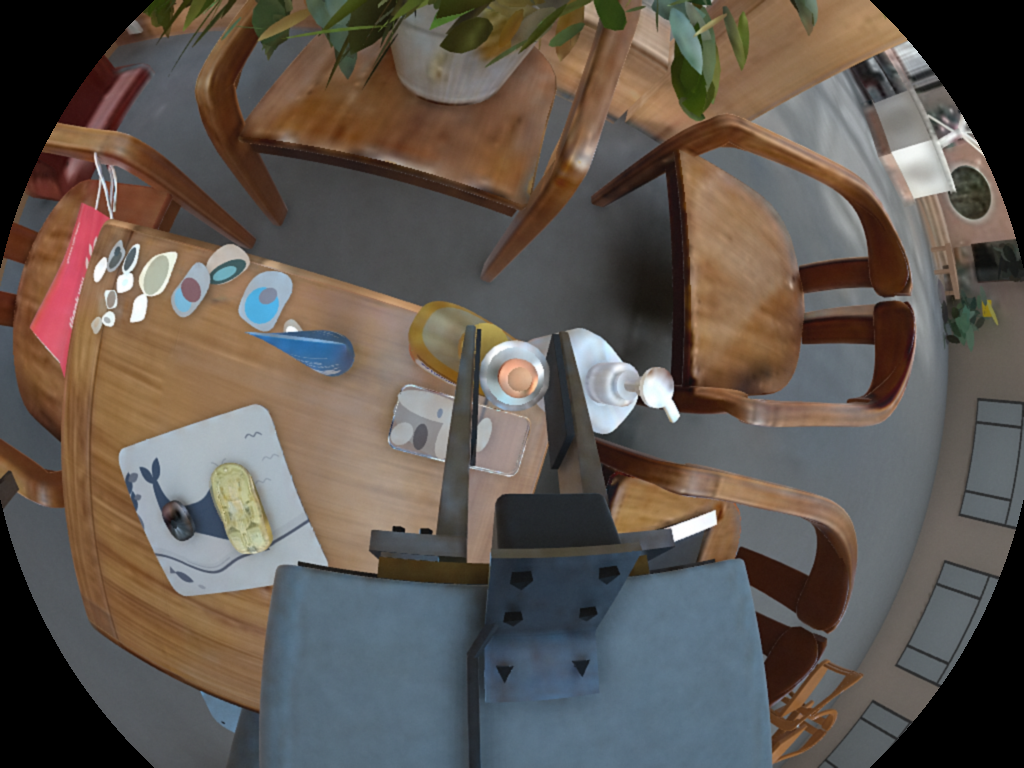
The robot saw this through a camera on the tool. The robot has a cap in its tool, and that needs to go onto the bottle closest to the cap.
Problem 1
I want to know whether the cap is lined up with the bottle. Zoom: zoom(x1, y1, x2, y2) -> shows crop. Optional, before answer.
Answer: zoom(410, 300, 580, 470)
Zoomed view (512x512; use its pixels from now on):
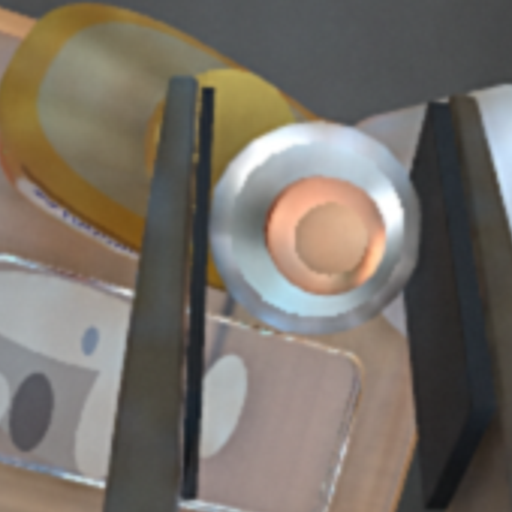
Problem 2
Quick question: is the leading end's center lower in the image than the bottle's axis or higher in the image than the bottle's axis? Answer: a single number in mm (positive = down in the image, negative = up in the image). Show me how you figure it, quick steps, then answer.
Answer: Leading end at (306,222), bottle at (228,141)
Gap along the axis ≈ 15.6 mm
Pushed straight on, it lands at (281,220)
Its miss has a component of 79.0 px down in the image
Scale that way ≈ 5.81 px/mm
Offset = 79.0 / 5.81 = 13.6 mm
So: 13.6
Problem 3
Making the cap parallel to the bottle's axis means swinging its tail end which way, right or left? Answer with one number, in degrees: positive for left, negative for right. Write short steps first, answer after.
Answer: Leading end at (306,222)
30 mm back along its center line: (325,235)
If it were straight, that would be at (369,226)
The difference has a component of 41.9 px left
At about 7.16 px/mm, that's 41.9 / 7.16 = 5.9 mm
Its tail end leans asin(5.9 / 30) = 11° that way, so its leading end points right
So: -11
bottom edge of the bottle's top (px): (228,214)
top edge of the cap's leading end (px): (306,124)
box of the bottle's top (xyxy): [156, 69, 298, 214]
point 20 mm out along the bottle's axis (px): (255,134)
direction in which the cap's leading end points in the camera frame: [-0.09, -0.09, 0.99]
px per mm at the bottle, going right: 5.7
